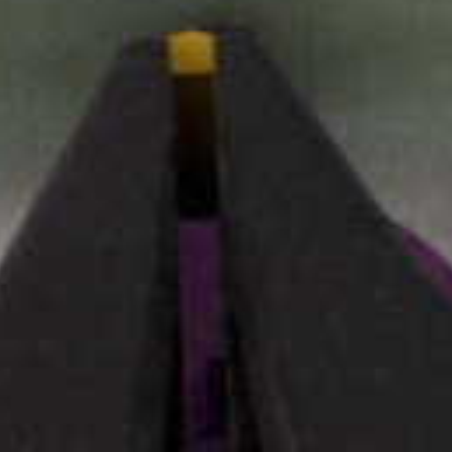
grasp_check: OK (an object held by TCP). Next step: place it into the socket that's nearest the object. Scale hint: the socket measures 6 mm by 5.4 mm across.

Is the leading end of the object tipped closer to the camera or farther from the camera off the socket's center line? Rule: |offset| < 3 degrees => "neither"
neither
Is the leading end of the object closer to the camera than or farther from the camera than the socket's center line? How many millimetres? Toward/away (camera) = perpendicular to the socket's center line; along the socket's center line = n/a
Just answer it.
farther, 5.1 mm
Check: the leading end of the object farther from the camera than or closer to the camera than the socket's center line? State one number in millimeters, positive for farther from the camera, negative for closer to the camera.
5.1
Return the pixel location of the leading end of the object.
(196, 192)
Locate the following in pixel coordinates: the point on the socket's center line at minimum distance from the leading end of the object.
(228, 255)
